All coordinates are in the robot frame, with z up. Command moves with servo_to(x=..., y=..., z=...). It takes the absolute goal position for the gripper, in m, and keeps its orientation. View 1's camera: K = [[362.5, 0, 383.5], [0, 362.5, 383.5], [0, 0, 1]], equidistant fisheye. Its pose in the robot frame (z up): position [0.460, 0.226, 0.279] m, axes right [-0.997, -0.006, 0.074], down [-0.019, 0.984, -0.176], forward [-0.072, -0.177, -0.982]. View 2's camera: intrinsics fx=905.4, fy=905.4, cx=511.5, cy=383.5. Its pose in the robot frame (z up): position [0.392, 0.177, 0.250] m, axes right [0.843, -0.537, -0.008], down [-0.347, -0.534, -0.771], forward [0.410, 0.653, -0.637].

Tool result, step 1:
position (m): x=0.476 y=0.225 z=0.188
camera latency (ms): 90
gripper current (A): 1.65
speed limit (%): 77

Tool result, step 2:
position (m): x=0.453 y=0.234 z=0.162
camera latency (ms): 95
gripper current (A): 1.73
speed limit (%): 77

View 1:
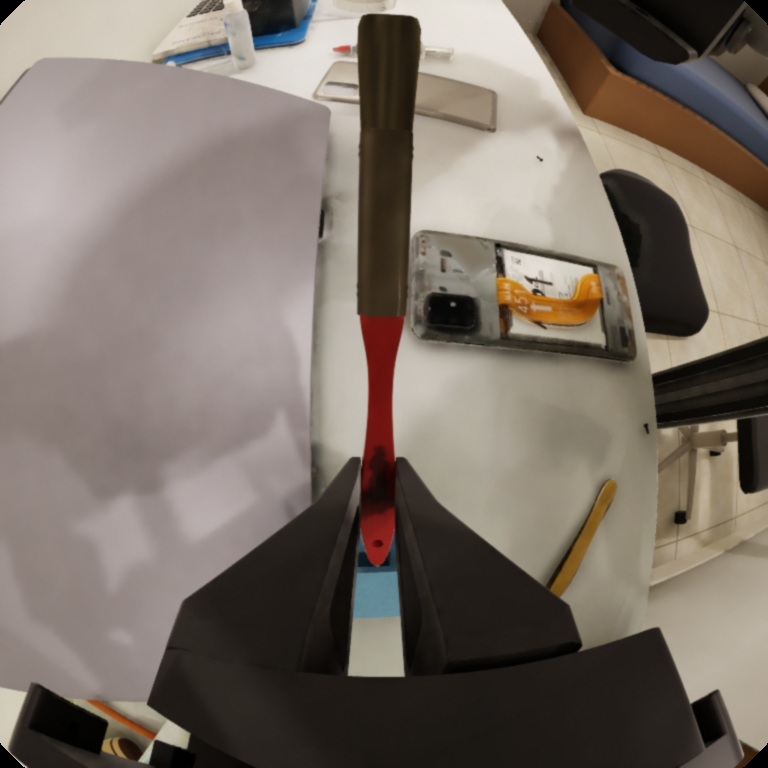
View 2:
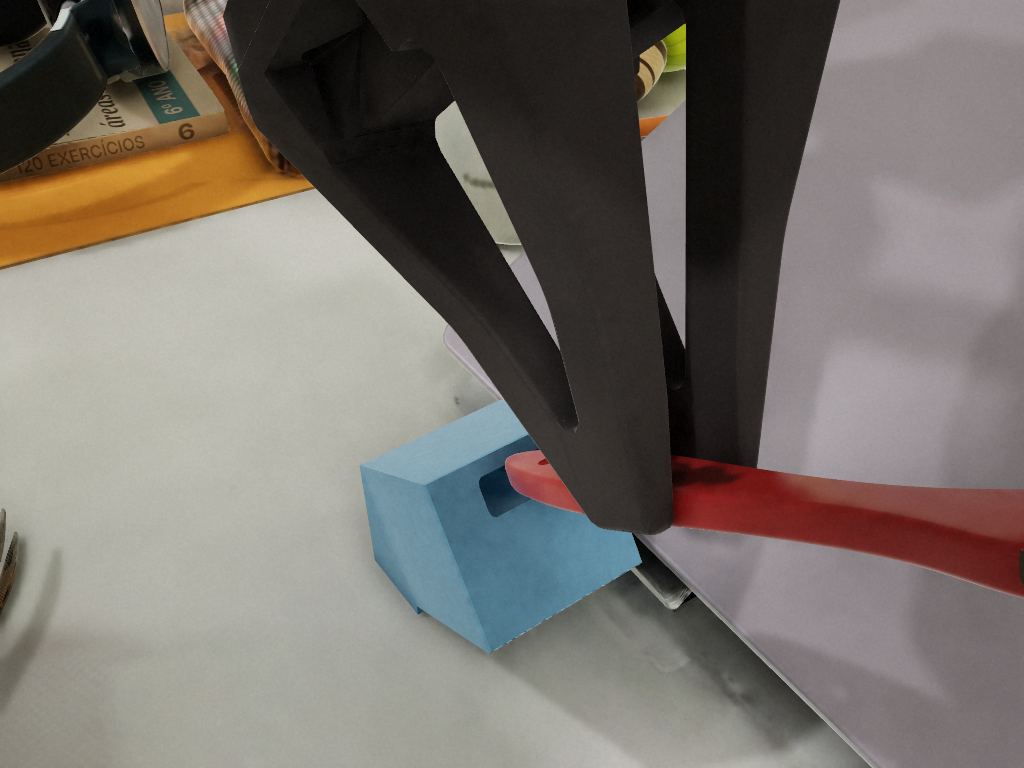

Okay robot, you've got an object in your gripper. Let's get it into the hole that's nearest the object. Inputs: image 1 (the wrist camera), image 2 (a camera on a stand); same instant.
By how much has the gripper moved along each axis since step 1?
x=-0.023 y=0.009 z=-0.026

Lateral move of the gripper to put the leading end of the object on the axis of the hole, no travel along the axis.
servo_to(x=0.455, y=0.232, z=0.159)

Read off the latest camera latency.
95 ms
